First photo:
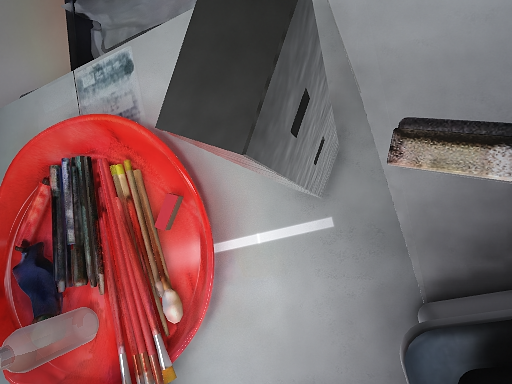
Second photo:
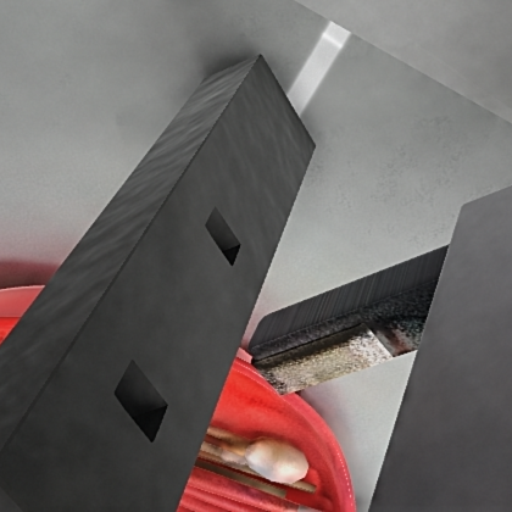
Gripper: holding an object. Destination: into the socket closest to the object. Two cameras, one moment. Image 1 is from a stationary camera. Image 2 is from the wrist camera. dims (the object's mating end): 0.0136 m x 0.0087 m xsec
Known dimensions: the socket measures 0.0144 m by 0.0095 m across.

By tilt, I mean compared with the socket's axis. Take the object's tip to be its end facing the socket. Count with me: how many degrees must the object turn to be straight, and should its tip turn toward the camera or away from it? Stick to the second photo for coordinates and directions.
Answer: 11 degrees, toward the camera.
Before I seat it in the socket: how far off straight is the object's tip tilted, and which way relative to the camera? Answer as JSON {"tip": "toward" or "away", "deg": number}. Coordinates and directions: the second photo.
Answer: {"tip": "away", "deg": 11}
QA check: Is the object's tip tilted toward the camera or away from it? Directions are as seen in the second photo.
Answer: The tip is tilted 11° away from the camera.
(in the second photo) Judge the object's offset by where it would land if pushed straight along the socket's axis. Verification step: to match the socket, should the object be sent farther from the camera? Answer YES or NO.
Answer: NO
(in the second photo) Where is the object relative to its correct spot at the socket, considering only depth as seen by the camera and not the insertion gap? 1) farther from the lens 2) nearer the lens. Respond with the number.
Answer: 1
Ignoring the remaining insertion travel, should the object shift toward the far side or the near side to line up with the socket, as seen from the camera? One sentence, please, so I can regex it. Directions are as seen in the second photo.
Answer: It should shift toward the near side.
